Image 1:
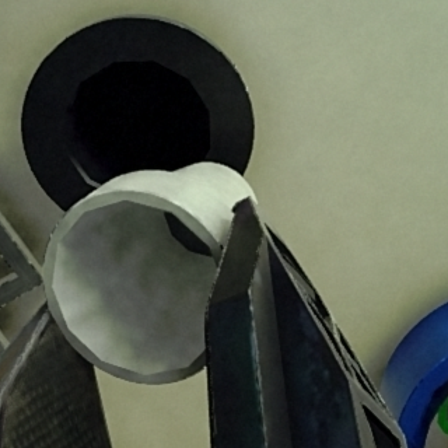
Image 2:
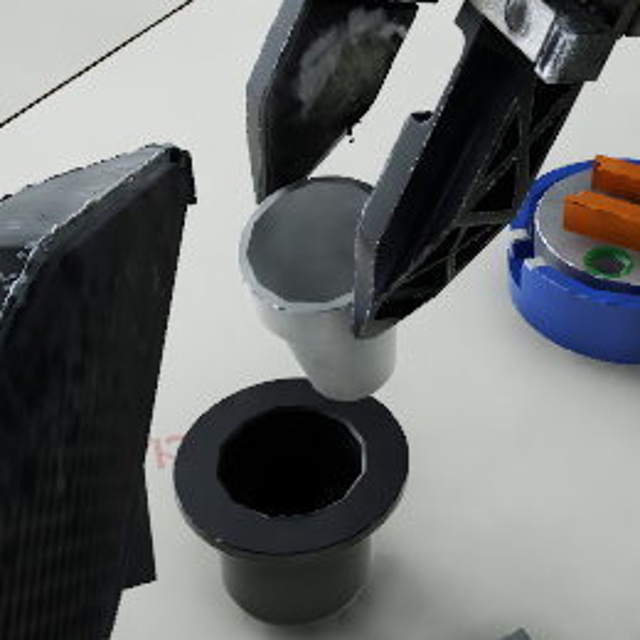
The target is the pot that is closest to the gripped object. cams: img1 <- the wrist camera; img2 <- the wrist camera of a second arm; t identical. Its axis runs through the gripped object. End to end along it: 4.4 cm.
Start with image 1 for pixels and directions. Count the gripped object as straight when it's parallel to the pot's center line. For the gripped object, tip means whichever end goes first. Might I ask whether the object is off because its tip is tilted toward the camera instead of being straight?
No

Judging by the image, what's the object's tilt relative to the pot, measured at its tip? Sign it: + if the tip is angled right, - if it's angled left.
17°

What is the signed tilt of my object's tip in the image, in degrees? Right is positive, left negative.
17°

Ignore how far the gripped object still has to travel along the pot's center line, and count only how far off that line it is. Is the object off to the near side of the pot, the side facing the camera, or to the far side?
far

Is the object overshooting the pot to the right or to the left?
right

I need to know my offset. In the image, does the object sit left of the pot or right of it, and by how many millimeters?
Right of it, 16.0 mm
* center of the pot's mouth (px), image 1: [136, 132]
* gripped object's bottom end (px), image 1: [210, 210]
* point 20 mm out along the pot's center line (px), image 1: [130, 166]
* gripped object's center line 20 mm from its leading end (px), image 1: [180, 241]
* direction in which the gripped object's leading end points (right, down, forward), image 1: [0.36, -0.22, 0.90]
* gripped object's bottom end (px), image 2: [351, 359]
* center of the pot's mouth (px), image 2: [292, 458]
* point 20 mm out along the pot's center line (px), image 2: [288, 386]
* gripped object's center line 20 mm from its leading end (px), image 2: [337, 308]
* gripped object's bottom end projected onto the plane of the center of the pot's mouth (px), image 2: [352, 405]
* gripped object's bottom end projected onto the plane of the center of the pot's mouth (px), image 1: [208, 185]
